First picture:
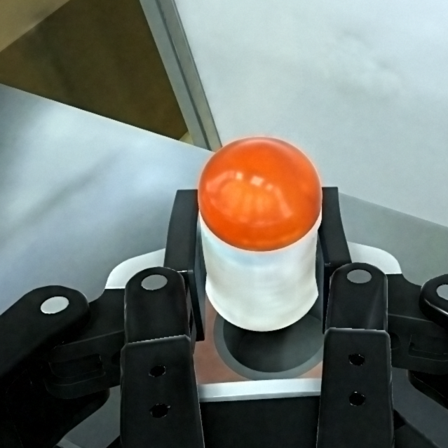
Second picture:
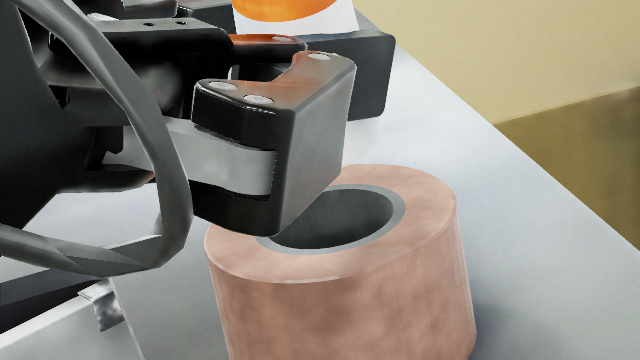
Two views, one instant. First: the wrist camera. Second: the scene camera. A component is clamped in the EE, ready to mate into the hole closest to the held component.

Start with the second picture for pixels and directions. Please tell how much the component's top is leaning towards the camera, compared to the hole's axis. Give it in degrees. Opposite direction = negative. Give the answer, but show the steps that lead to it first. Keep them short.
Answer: If it were straight, the component would be seen about 67° from end-on
It's seen about 55° from end-on
Its top leans 67 - 55 = 12° nearer to the camera, so its leading end points further from the camera
Answer: 12

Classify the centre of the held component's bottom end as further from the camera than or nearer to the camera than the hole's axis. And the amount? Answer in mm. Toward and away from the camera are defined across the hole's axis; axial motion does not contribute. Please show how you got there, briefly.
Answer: The second picture: leading end at (319, 137), hole at (329, 218)
The first picture: leading end at (264, 279), hole at (276, 323)
Let g be the gap along the axis, d the offset away from the second picture's camera, and s the offset to the right in the second picture
s ≈ 1.3 mm
In the second picture it looks 21.5 mm out along the axis: 0.9 g + 0.43 d = 21.5
In the first picture it looks 0.3 mm across the axis (right is positive): -0.54 d + 0.84 s = 0.3
Solving: g = 23.2 mm, d = 1.5 mm
Answer: 1.5 mm further
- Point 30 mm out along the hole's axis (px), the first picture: (260, 271)
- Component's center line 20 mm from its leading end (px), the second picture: (306, 75)
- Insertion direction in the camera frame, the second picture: [0.17, 0.90, 0.41]
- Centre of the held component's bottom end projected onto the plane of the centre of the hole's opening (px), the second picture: (333, 215)
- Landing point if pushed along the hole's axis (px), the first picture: (276, 318)

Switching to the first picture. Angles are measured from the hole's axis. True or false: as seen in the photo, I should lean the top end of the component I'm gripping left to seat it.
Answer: True

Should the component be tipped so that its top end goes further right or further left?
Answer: left

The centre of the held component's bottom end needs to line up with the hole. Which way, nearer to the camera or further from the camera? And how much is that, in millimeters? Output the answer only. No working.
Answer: 1.9 mm nearer
